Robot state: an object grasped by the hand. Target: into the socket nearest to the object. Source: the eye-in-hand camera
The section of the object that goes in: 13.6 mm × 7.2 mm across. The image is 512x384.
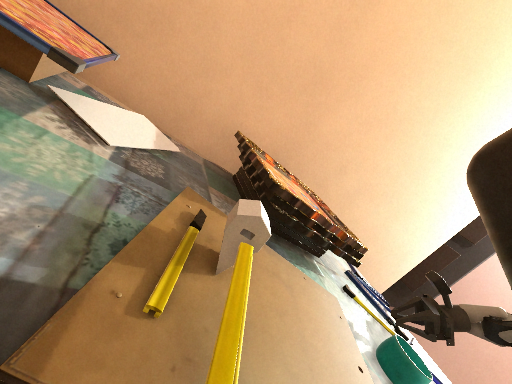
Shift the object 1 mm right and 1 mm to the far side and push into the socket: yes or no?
No. That move goes the wrong way. Swing the object's back end 5 deg right and 6 deg to the near side, pivoting on its leading end. Turn it 13 deg clockwise, as seen from its back end. Shift the object 1 mm right and 1 mm to the near side. Then slide it straight in.

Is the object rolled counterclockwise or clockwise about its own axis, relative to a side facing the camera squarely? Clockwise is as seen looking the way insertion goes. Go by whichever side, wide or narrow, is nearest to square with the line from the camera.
clockwise

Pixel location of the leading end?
[246, 246]

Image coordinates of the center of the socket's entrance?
[247, 234]

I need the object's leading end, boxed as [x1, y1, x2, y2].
[238, 242, 253, 251]

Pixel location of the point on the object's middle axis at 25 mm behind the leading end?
[242, 265]

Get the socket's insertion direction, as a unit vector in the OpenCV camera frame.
[-0.01, -0.31, 0.95]

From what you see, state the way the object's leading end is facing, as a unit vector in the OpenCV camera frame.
[0.08, -0.40, 0.91]

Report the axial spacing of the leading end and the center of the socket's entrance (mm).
22

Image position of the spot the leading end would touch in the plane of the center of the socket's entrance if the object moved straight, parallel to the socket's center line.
[246, 234]

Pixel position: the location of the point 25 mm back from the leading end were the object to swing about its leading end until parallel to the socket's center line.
[245, 262]

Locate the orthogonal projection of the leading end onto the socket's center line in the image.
[246, 245]
